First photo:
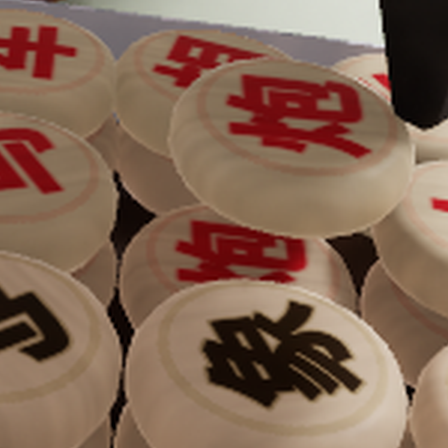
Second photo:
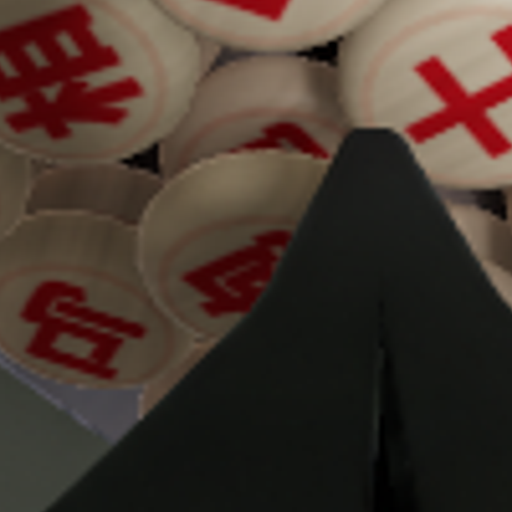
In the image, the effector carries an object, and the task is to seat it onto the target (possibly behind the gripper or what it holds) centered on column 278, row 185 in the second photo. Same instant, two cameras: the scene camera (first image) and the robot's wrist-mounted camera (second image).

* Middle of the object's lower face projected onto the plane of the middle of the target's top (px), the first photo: (269, 250)
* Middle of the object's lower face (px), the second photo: (277, 227)
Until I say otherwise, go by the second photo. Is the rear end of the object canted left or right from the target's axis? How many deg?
Right, 2 degrees
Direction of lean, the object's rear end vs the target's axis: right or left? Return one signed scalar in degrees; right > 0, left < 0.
2
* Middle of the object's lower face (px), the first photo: (285, 174)
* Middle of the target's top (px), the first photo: (243, 260)
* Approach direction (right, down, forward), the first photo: [-0.15, 0.91, 0.39]
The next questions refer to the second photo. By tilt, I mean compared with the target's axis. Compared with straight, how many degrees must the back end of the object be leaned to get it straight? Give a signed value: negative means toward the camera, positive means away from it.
-4°
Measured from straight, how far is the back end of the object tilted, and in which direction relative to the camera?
4°, away from the camera
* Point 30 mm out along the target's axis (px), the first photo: (292, 21)
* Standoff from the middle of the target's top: 10 mm
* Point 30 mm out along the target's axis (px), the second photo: (251, 406)
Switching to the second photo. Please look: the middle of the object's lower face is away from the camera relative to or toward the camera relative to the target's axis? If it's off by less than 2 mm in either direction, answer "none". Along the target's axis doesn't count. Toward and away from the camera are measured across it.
Toward
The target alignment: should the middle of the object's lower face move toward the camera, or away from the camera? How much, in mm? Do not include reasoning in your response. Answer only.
Away, 4 mm
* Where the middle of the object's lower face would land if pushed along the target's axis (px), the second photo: (285, 159)
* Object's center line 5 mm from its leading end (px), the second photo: (274, 265)
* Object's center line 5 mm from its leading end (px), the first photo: (292, 136)
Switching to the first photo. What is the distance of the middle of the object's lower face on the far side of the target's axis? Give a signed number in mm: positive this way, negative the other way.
3
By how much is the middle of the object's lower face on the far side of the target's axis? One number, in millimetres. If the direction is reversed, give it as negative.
3
